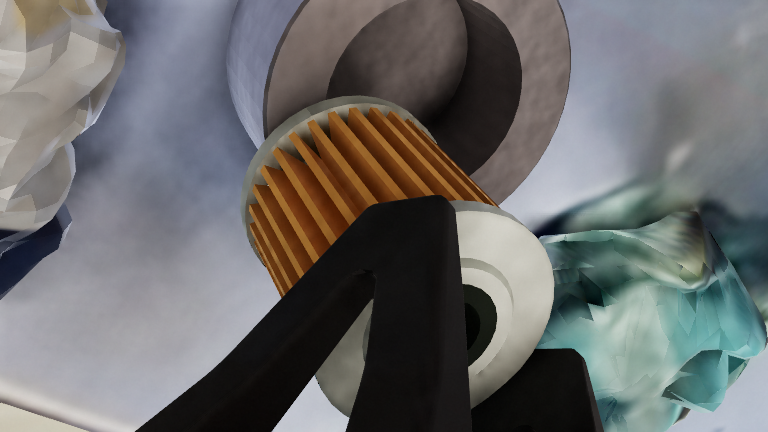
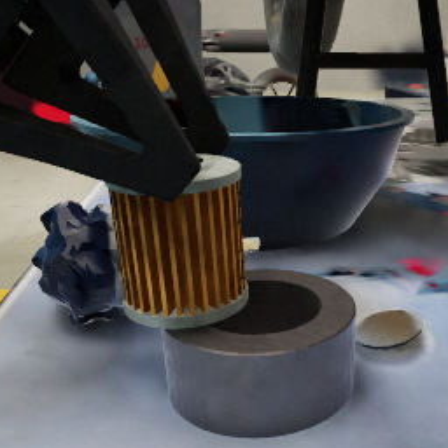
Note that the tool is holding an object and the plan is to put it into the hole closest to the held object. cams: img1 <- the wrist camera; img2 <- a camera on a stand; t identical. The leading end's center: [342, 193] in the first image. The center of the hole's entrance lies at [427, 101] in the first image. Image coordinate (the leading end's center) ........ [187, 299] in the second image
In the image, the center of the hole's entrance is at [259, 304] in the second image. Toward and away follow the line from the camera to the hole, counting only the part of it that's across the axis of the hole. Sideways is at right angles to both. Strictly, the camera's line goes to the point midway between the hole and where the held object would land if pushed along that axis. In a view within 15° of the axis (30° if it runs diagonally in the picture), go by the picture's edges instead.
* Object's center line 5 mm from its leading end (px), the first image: [351, 204]

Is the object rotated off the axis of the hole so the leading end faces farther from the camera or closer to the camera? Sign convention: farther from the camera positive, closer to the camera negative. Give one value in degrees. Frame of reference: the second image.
0
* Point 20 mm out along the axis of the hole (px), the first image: [470, 140]
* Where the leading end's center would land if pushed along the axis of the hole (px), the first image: [339, 188]
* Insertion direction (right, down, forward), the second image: [-0.01, 0.93, 0.37]
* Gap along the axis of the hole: 2 mm

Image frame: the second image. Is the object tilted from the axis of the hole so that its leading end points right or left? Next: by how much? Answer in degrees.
Right, 1°
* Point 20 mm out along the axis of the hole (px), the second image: [257, 252]
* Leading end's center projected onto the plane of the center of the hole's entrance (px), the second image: [188, 305]
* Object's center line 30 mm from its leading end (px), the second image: [179, 219]

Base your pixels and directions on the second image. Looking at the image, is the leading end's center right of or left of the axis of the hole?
Left

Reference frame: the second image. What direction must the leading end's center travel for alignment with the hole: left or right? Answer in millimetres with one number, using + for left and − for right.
-25

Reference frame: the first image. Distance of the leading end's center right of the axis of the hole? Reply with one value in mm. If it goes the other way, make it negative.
-26

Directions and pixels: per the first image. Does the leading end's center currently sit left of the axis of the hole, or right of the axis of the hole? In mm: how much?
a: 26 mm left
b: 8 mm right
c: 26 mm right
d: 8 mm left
a
